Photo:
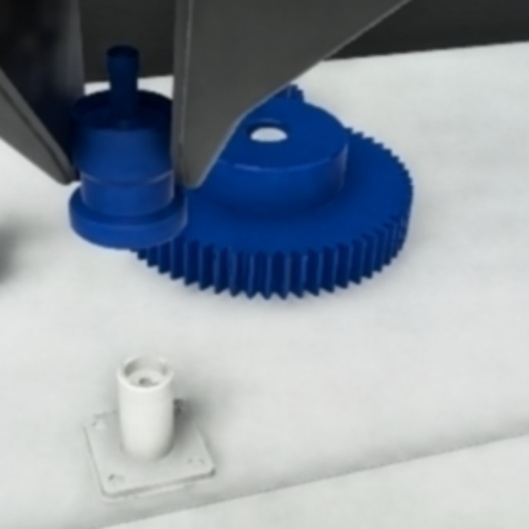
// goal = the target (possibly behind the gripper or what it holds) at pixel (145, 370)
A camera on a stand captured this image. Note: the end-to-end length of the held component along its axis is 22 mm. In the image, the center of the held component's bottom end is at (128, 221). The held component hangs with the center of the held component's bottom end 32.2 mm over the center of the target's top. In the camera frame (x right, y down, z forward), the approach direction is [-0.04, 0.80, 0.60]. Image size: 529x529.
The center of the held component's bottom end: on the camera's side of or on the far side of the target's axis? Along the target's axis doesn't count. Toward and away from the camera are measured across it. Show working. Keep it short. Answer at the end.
Lower end at (128, 221), target at (145, 370)
Gap along the axis ≈ 32.2 mm
Pushed straight on, it lands at (135, 415)
Its miss has a component of 44.8 px towards the camera
Scale that way ≈ 4.55 px/mm
Offset = 44.8 / 4.55 = 9.8 mm
So: camera's side
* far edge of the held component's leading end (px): (128, 193)
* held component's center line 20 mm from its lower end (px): (122, 64)
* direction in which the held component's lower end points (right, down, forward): [-0.03, 0.82, 0.57]
